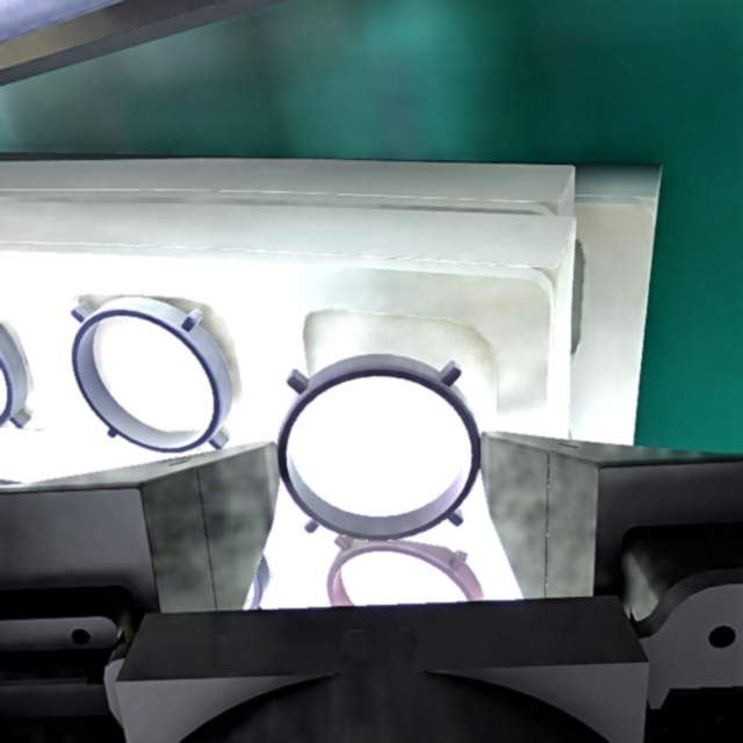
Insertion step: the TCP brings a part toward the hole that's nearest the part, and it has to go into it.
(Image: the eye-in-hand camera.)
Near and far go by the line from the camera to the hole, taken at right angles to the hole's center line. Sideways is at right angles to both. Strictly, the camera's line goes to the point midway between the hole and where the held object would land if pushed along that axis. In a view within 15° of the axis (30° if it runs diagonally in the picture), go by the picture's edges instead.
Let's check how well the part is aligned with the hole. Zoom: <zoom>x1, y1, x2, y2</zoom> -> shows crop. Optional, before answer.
<zoom>230, 320, 570, 660</zoom>
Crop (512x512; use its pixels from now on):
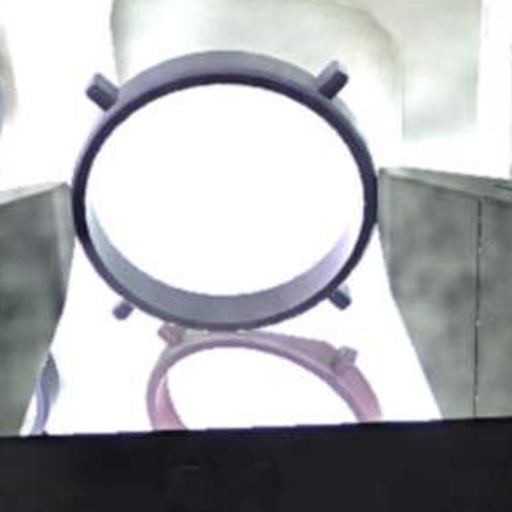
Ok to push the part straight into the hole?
Not yet. Swing the part's tail end 14° left and 12° away from the camera, pivoting on its leading end. Then push it straight in.
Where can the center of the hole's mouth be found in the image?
(247,133)
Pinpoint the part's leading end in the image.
(224,184)
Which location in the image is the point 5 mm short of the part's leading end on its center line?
(224,200)
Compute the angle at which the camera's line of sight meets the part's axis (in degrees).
31
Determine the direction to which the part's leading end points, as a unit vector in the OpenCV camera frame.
[0.01, -0.43, 0.90]
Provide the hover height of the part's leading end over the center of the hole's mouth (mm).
13.4
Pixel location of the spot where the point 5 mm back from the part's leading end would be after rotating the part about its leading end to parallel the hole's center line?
(214,202)
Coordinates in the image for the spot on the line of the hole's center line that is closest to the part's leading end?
(223,179)
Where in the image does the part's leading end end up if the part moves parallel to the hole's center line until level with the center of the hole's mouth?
(248,137)
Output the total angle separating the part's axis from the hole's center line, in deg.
18
